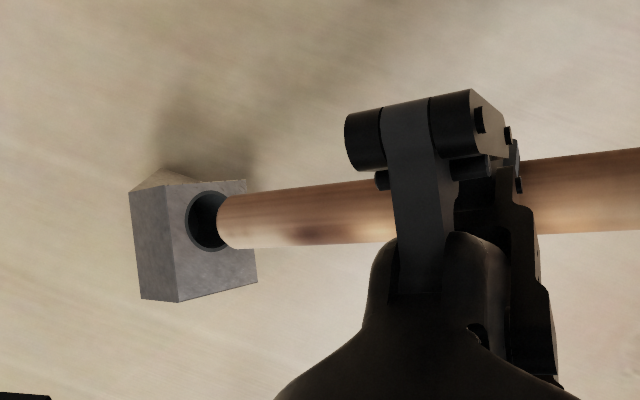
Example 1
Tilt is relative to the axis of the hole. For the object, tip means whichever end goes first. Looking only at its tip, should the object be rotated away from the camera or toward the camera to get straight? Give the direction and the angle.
Away from the camera, 14.1°
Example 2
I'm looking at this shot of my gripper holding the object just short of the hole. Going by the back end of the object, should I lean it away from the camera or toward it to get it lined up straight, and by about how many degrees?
Toward the camera, 14.1°
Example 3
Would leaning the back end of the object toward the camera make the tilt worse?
No
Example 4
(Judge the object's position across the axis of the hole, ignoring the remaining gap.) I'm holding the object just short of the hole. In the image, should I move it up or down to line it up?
up
